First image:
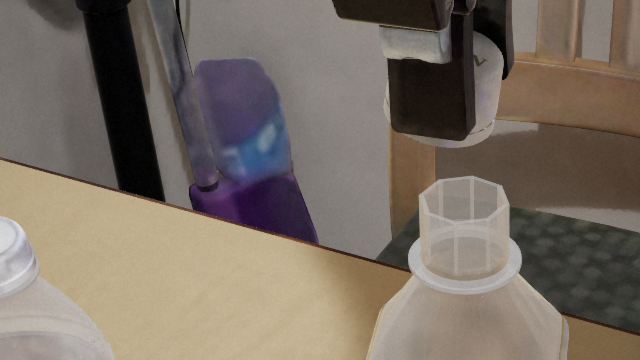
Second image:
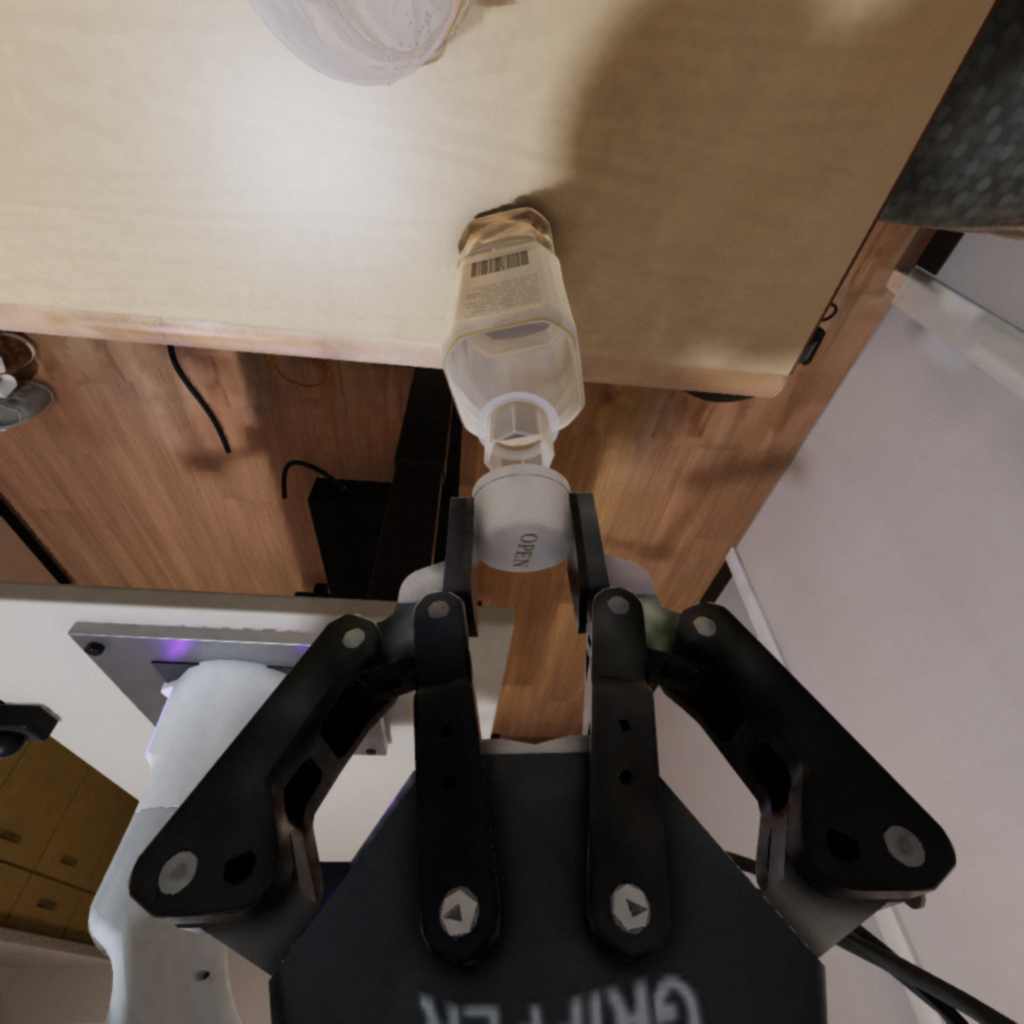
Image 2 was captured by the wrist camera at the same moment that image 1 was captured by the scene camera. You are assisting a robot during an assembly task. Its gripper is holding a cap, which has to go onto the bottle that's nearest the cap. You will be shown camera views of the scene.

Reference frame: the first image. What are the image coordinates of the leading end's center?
[438, 115]

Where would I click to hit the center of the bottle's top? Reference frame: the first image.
[463, 199]

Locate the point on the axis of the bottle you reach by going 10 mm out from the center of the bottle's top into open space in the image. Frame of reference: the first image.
[463, 169]

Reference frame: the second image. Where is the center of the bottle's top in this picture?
[519, 459]

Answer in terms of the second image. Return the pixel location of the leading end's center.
[521, 493]

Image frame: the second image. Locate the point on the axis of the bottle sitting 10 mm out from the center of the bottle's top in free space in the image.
[519, 476]

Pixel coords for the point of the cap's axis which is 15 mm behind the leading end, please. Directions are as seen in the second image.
[523, 533]

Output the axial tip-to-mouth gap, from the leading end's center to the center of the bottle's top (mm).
26.4 mm

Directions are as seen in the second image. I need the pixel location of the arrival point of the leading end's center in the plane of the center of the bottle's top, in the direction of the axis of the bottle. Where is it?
[518, 443]

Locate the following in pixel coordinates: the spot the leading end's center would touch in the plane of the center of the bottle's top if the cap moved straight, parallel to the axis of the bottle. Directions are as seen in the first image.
[440, 195]

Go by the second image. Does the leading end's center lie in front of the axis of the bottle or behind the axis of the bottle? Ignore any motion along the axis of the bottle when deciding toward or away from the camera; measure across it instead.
In front

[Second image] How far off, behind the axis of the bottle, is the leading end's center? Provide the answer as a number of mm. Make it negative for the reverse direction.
-7.0

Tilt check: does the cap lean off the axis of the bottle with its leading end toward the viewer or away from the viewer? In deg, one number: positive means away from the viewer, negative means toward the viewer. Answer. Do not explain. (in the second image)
-11

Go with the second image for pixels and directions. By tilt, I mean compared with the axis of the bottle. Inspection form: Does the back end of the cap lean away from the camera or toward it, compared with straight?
The back end leans 11° away from the camera.
